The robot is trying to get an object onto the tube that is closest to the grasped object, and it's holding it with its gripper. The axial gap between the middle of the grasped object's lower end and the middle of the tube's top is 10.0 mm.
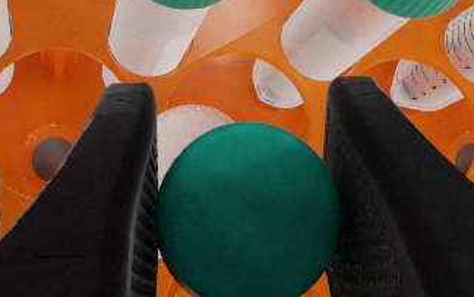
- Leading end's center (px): (244, 218)
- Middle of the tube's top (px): (194, 167)
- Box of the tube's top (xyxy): [130, 105, 254, 233]
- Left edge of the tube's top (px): (130, 165)
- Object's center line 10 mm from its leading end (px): (249, 213)
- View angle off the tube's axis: 11°
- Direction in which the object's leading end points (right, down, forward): [-0.02, 0.32, 0.95]
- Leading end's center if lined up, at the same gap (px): (205, 155)
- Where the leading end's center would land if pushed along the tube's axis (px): (229, 224)
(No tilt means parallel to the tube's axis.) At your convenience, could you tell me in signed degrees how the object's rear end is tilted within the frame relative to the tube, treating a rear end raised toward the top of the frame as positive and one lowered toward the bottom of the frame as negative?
-3°
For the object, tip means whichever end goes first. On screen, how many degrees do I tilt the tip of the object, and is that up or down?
3°, down
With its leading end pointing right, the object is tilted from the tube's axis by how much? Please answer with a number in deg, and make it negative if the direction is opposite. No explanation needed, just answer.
8
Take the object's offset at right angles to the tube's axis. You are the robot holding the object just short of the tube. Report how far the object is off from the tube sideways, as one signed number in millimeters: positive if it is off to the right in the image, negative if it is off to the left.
+4.6 mm
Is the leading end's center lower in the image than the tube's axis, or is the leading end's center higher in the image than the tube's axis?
Lower
